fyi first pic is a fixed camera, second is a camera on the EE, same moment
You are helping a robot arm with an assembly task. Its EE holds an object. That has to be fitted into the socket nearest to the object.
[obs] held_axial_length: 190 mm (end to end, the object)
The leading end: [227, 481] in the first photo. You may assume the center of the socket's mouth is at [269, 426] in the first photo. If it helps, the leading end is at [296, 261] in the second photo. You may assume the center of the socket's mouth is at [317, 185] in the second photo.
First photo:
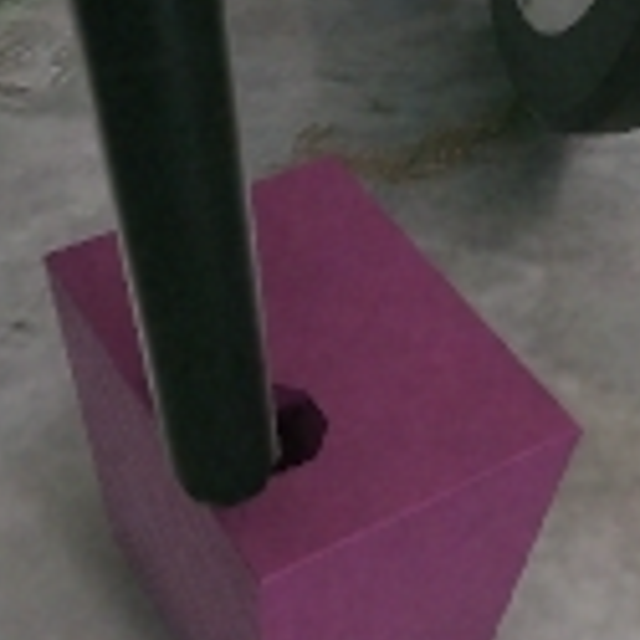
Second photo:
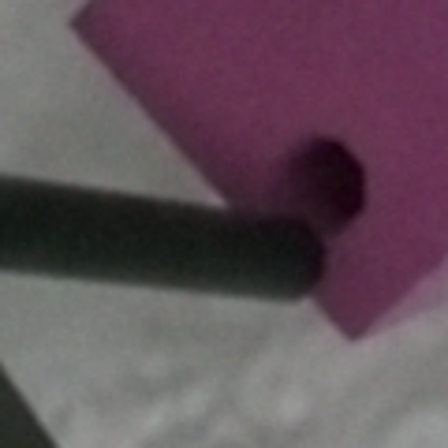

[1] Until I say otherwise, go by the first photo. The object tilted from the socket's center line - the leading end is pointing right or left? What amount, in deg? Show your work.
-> Leading end at [227, 481]
30 mm back along its center line: [160, 79]
If it were straight, that would be at [207, 142]
The difference has a component of 48.8 px left
At about 18.4 px/mm, that's 48.8 / 18.4 = 2.7 mm
Its tail end leans asin(2.7 / 30) = 5° that way, so its leading end points right
Answer: Right, 5°

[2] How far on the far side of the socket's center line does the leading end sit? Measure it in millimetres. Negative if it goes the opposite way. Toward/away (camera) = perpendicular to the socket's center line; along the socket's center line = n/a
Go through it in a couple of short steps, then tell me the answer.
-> The first photo: leading end at [227, 481], socket at [269, 426]
The second photo: leading end at [296, 261], socket at [317, 185]
Let g be the gap along the axis, d the offset away from the first photo's camera, and s the offset to the right in the first photo
s ≈ -3.5 mm
In the first photo it looks -4.3 mm out along the axis: 0.64 g + 0.77 d + 0.03 s = -4.3
In the second photo it looks 6.0 mm across the axis (down is positive): -1.0 d + 0.07 s = 6.0
Solving: g = 1.0 mm, d = -6.2 mm
Answer: -6.2

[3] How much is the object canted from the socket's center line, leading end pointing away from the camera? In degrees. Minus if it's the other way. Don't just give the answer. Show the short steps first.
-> Leading end at [227, 481]
30 mm back along its center line: [160, 79]
If it were straight, that would be at [207, 142]
The difference has a component of 77.8 px away from the camera
At about 11.33 px/mm, that's 77.8 / 11.33 = 6.9 mm
Its tail end leans asin(6.9 / 30) = 13° that way, so its leading end points towards the camera
Answer: -13
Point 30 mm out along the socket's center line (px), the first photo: [270, 88]
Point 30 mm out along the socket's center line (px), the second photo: [186, 228]
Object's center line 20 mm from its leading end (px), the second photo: [181, 246]
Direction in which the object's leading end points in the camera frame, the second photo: [0.70, 0.10, 0.71]
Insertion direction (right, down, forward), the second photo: [0.59, -0.10, 0.80]
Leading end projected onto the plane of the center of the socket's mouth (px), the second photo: [300, 260]
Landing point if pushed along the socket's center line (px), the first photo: [227, 489]

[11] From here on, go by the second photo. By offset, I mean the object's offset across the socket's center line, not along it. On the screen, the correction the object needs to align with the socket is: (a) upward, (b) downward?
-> (a) upward

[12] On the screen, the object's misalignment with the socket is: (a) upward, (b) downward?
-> (b) downward
